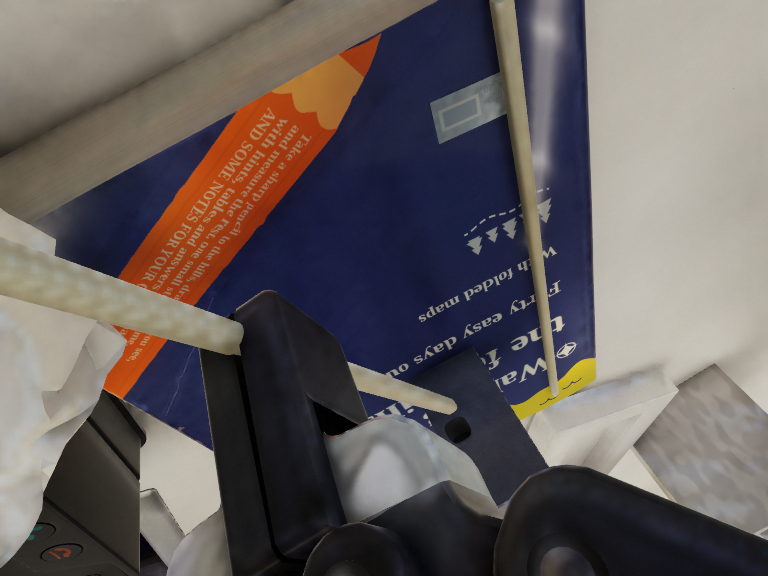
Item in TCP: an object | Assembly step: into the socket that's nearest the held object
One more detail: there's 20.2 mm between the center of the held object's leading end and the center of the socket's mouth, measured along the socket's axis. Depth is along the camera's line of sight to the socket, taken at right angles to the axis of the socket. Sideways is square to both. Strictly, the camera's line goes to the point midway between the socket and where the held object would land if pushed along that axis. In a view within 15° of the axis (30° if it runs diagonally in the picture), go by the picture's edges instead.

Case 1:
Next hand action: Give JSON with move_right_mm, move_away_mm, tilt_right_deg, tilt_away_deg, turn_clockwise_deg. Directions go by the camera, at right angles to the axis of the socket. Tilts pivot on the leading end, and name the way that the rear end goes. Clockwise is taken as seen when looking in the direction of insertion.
{"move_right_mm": -1.5, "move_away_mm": -0.6, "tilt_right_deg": 10, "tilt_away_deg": 16, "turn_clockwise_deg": 0}
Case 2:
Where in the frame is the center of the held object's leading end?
(449, 406)
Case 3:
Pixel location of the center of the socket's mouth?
(457, 429)
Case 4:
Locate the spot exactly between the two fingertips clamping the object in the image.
(267, 333)
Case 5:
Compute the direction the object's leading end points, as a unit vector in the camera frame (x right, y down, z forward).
[0.36, 0.29, 0.89]
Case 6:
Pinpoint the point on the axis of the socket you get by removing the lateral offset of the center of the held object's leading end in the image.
(446, 409)
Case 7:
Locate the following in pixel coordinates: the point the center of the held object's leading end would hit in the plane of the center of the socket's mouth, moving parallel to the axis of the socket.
(460, 426)
